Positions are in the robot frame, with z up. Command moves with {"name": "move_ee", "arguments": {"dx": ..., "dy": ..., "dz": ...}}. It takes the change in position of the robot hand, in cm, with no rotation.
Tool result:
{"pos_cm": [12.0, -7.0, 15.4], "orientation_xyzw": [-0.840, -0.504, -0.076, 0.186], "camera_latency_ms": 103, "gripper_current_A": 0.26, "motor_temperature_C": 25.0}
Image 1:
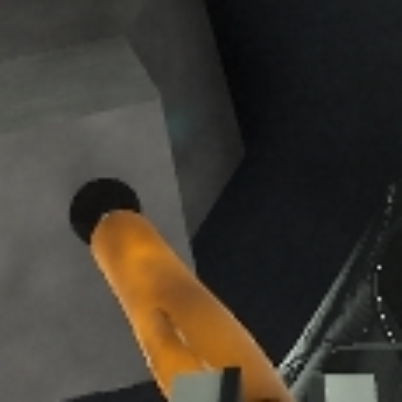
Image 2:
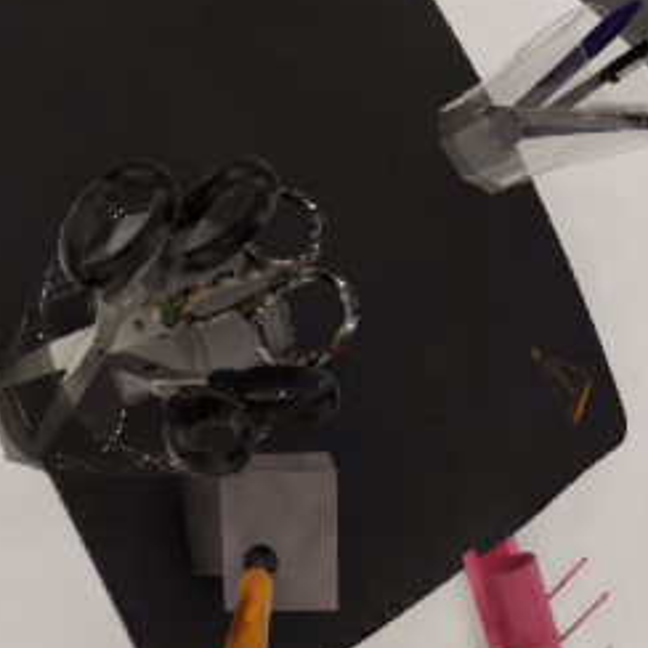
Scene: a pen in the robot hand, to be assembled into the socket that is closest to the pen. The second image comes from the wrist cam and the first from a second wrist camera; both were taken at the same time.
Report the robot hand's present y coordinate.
-7.0
